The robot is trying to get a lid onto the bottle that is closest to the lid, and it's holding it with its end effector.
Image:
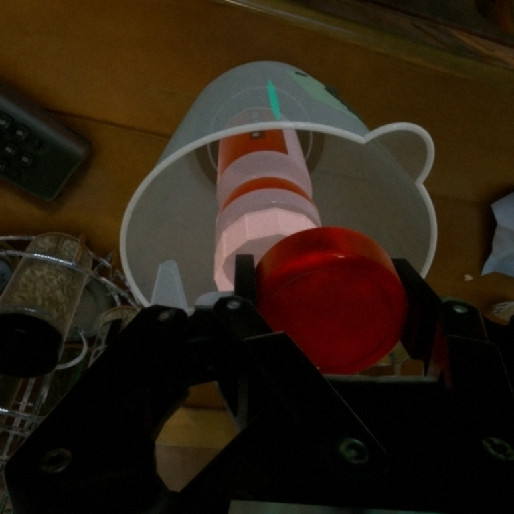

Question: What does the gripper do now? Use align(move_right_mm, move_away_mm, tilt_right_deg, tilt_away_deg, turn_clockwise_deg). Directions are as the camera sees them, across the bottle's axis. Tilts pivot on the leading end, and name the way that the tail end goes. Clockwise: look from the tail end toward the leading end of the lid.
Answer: align(-17.7, 1.9, 2, 10, 0)
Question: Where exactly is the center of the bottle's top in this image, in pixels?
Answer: [274, 279]
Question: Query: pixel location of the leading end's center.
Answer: [322, 290]
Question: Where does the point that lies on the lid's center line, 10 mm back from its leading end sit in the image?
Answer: [325, 306]
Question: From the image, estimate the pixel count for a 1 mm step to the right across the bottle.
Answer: 2.4
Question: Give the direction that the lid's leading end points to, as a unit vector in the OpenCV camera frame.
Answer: [0.01, -0.50, 0.86]
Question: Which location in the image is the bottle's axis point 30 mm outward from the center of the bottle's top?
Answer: [281, 336]
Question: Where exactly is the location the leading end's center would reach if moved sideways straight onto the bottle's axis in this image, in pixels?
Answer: [277, 302]
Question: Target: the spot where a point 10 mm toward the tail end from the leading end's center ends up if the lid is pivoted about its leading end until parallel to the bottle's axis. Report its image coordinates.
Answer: [327, 309]
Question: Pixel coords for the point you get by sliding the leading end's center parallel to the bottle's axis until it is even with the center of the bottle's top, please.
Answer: [316, 267]
